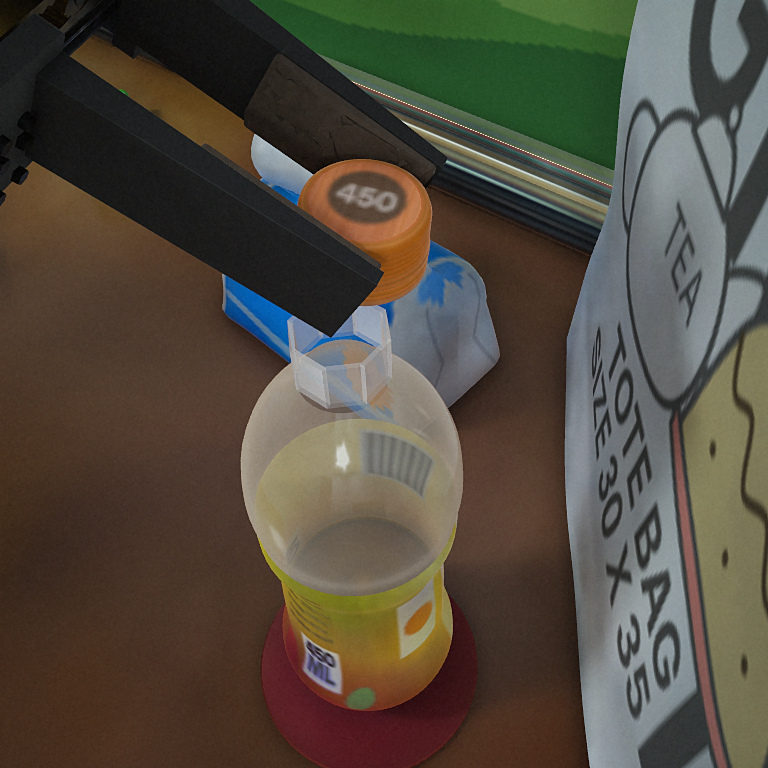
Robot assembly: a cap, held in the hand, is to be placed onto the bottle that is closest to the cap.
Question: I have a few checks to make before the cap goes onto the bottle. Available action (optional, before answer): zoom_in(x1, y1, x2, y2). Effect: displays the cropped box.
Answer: zoom_in(140, 160, 410, 430)
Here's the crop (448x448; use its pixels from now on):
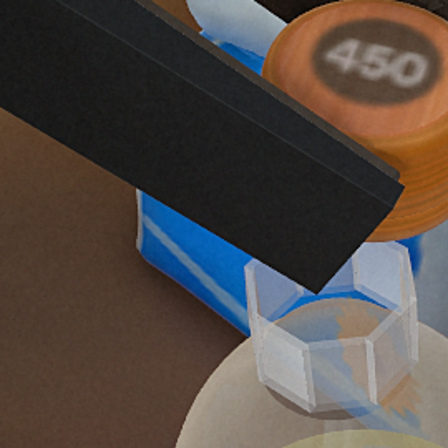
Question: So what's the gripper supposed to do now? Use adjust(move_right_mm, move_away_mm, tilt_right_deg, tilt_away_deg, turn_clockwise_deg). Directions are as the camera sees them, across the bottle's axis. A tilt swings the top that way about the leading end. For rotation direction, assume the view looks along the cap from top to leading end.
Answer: adjust(-7.2, -13.0, -5, 3, 0)
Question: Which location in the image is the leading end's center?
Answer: (368, 161)
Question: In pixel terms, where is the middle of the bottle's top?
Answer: (329, 282)
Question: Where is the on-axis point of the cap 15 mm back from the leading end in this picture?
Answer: (372, 87)
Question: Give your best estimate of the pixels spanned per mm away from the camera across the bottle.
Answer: 5.1
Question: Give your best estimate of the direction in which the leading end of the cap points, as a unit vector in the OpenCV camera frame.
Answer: [-0.06, 0.57, 0.82]
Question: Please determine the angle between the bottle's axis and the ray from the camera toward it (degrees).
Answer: 42 degrees
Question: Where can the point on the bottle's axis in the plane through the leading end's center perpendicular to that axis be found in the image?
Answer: (324, 229)
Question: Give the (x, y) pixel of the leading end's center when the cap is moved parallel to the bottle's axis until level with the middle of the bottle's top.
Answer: (372, 215)
